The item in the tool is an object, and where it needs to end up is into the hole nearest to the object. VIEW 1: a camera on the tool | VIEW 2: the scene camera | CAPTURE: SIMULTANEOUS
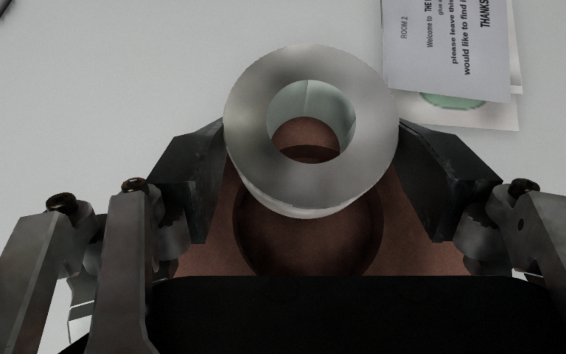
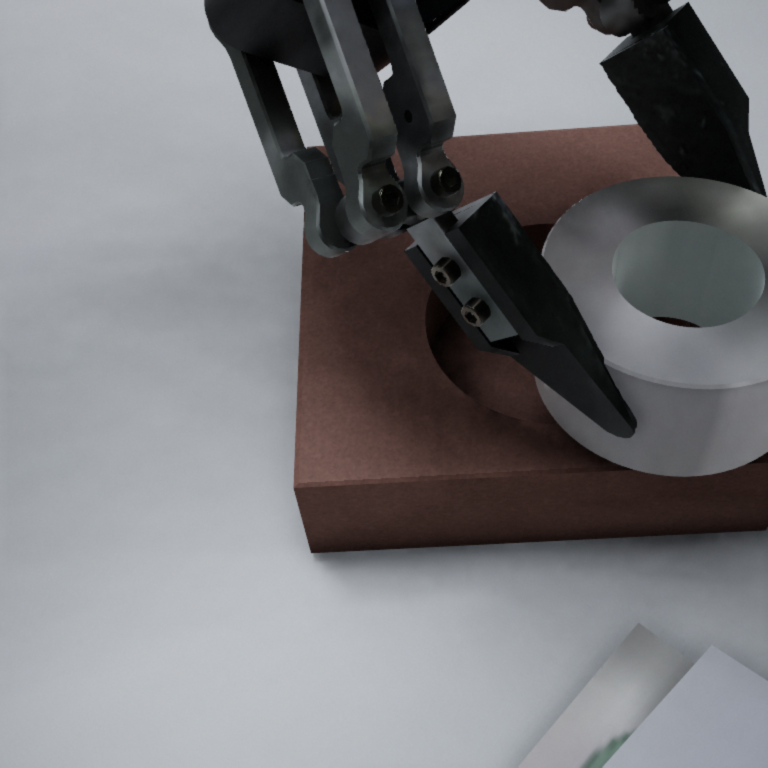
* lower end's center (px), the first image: (304, 149)
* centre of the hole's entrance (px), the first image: (308, 216)
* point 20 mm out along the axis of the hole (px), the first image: (313, 210)
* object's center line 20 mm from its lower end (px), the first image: (308, 133)
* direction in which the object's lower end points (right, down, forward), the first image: [0.00, 0.23, 0.97]
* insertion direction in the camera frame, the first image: [-0.02, 0.24, 0.97]
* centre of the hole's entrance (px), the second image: (556, 316)
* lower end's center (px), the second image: (666, 366)
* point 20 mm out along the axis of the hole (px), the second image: (560, 261)
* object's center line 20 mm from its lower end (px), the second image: (679, 310)
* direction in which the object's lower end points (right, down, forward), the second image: [0.07, 0.61, 0.79]
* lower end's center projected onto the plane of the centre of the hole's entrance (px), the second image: (665, 369)
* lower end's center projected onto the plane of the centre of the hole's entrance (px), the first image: (304, 149)
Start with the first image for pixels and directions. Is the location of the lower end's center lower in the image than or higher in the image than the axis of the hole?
higher
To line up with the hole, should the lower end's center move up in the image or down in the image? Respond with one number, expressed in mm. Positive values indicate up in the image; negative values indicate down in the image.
-30.2
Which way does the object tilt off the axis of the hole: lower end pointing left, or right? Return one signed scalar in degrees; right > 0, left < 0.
+1
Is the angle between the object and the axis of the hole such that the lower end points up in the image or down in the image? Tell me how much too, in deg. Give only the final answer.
0°
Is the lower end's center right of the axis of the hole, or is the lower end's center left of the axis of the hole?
left
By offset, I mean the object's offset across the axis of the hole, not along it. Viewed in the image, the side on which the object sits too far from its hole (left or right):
Left
